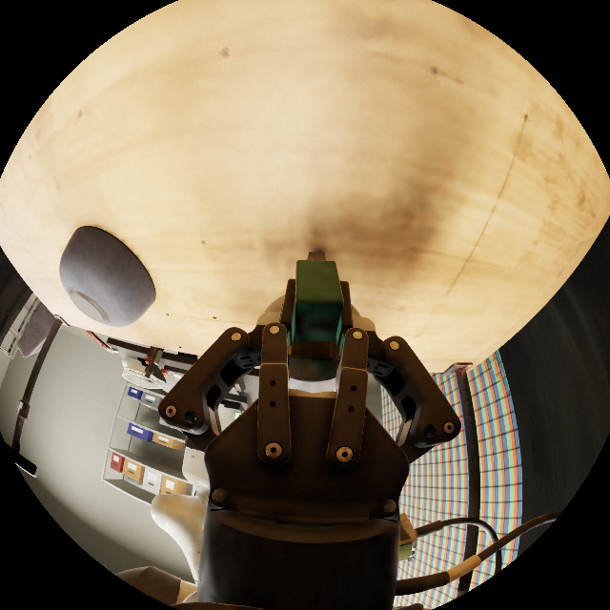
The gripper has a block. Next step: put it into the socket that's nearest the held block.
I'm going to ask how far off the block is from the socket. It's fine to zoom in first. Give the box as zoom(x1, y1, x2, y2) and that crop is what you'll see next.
zoom(260, 260, 380, 380)
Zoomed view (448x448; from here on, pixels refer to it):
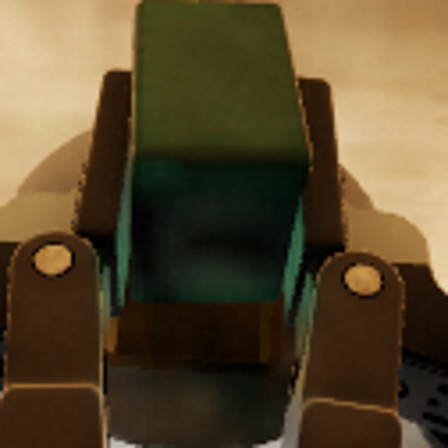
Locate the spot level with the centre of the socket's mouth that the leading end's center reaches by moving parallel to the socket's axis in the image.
(200, 229)
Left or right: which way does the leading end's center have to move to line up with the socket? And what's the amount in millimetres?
left, 0.8 mm
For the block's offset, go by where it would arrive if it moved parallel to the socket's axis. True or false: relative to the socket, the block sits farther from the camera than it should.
True
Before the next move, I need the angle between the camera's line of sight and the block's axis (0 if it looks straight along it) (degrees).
40 degrees
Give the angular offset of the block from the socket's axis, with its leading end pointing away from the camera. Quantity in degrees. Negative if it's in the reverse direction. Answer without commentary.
-5
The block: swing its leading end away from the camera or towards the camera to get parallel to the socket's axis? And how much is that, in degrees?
away, 5 degrees
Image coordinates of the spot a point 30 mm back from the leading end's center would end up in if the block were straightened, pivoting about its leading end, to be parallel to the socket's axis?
(209, 110)
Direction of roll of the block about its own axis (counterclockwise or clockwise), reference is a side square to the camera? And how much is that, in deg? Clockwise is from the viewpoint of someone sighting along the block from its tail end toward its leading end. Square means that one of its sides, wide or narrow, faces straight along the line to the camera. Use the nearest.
counterclockwise, 7 degrees
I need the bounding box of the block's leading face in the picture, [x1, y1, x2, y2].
[130, 144, 280, 307]
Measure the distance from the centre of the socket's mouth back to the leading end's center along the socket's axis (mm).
3.2 mm
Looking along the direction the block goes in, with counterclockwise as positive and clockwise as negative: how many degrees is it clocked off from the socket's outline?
5°
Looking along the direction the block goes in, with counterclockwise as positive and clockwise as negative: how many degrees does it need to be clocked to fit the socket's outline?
-5°
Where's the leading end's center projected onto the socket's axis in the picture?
(194, 247)
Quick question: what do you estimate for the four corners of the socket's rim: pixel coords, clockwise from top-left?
(127, 162), (272, 172), (271, 364), (103, 353)
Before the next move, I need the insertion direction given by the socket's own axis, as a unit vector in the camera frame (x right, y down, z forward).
[-0.01, 0.62, 0.78]
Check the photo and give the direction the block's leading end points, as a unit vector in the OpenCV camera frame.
[-0.04, 0.69, 0.72]
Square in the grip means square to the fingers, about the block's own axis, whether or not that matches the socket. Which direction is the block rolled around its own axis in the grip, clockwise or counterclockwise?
counterclockwise
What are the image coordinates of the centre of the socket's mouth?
(194, 256)
